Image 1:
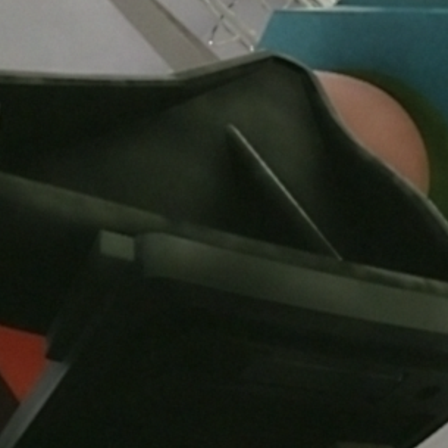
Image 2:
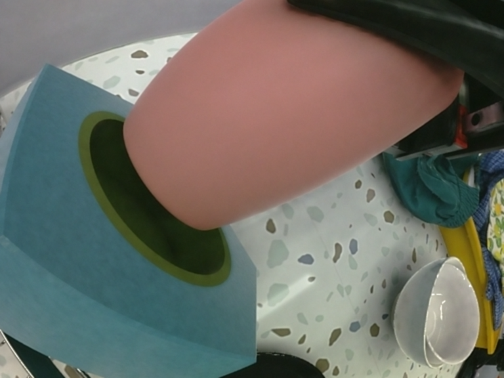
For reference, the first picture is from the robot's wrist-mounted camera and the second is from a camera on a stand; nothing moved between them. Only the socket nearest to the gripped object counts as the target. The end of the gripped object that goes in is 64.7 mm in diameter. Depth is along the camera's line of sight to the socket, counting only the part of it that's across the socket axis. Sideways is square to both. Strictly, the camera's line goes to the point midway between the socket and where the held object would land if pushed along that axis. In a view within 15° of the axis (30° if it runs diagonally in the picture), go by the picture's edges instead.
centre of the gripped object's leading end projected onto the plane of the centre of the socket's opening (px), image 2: (164,176)
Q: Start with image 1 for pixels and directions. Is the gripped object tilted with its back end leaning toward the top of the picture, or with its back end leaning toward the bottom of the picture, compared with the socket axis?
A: down
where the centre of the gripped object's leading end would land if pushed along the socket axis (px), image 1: (353,164)
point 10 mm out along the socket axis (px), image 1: (338,201)
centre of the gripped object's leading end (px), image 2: (170,171)
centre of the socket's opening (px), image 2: (165,190)
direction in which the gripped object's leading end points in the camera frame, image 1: [0.64, -0.10, 0.76]
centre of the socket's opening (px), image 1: (356,193)
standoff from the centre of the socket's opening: 3.4 mm
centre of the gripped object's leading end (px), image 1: (347,166)
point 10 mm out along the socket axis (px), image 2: (187,172)
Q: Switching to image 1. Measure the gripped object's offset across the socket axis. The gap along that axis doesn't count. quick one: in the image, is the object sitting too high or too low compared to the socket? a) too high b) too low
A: a
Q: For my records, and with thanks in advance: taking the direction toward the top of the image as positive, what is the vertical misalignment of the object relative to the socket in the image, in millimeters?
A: +8.2 mm
